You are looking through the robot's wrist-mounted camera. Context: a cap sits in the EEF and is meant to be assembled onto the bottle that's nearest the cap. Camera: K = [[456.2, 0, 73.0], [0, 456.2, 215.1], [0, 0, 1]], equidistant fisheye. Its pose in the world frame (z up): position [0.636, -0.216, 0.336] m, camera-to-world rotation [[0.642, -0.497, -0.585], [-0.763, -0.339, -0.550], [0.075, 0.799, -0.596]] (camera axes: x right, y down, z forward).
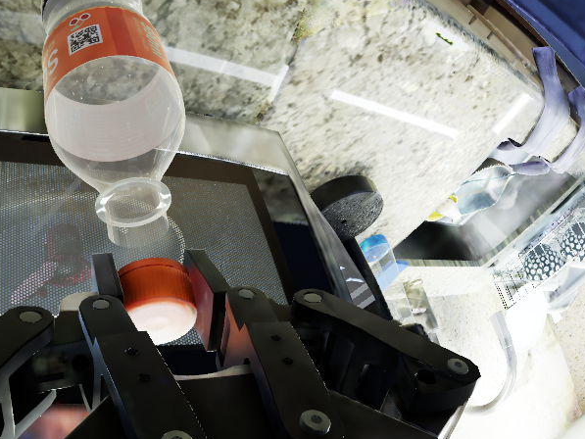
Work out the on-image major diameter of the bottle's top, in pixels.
77 px
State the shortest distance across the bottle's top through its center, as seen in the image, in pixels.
46 px
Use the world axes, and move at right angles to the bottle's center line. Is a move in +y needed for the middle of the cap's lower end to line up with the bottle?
No
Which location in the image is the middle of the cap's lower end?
[149, 285]
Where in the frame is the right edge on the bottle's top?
[171, 198]
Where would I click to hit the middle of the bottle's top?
[133, 205]
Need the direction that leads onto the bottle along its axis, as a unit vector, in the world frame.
[0.00, 0.00, -1.00]
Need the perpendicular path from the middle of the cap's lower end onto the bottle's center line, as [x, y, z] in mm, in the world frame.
[-5.9, -7.2, 0.0]
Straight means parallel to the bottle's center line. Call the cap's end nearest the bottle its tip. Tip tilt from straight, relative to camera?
12° away from the camera.
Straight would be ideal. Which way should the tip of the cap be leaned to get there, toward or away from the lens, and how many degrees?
Toward the lens, 12°
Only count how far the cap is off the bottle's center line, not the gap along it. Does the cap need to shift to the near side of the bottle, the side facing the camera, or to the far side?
far
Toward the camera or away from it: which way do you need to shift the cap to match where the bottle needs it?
Away
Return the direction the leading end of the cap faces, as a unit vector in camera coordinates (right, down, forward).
[-0.01, -0.67, 0.74]
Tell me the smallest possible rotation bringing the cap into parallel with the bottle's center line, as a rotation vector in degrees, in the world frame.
[10, -6, 0]
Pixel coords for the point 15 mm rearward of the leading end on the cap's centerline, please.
[155, 319]
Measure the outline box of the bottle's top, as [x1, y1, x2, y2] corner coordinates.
[95, 180, 171, 228]
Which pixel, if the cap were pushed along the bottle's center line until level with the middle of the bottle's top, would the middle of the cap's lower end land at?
[132, 192]
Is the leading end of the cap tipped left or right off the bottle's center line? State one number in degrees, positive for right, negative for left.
+1
